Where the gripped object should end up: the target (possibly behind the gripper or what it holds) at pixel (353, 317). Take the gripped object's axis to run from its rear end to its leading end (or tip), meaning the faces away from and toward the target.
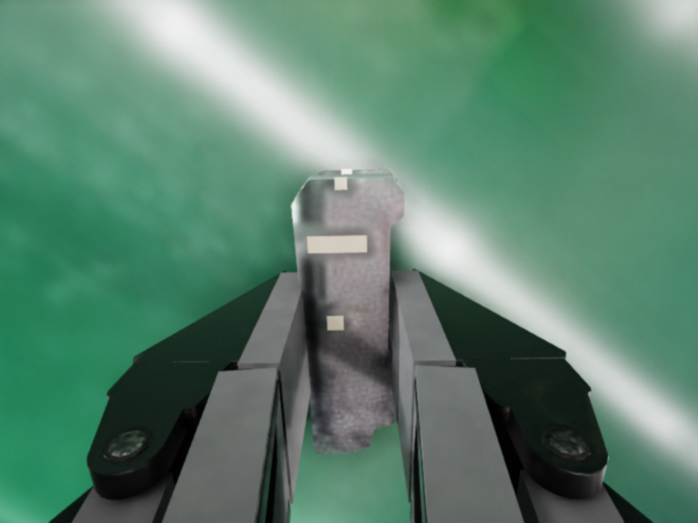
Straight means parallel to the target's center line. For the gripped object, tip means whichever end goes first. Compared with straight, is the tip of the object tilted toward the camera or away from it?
The tip is tilted 10° toward the camera.
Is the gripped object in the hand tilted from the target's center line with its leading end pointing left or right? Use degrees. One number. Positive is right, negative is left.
0
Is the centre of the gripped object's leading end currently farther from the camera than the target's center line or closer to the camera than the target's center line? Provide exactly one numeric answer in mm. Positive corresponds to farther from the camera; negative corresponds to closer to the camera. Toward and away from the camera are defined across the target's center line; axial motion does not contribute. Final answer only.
-0.1
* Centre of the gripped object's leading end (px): [351, 329]
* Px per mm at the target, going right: 4.1
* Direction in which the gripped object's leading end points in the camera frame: [0.01, -0.42, 0.91]
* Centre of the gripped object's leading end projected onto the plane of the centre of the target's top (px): [351, 317]
